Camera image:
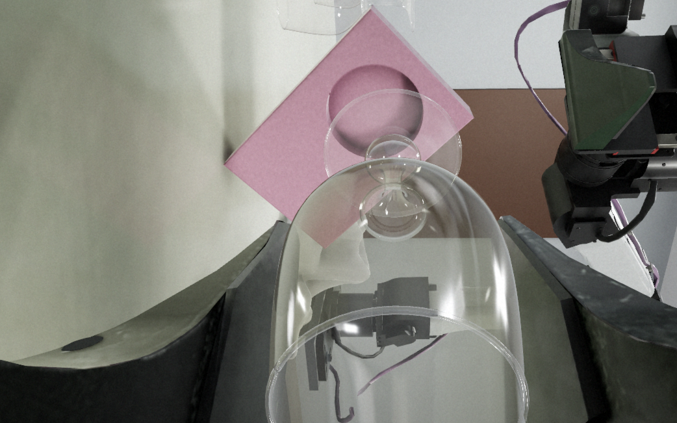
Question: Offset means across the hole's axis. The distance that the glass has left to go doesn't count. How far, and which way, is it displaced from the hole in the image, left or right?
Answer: 10 mm right
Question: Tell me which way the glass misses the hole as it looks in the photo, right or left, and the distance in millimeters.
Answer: Right, 10 millimeters
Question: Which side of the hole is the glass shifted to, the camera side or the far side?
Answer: The camera side, 13 mm.
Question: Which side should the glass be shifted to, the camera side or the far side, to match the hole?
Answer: The far side, 13 mm.
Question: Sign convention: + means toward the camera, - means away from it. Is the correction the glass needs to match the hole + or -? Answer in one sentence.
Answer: The correction is -.
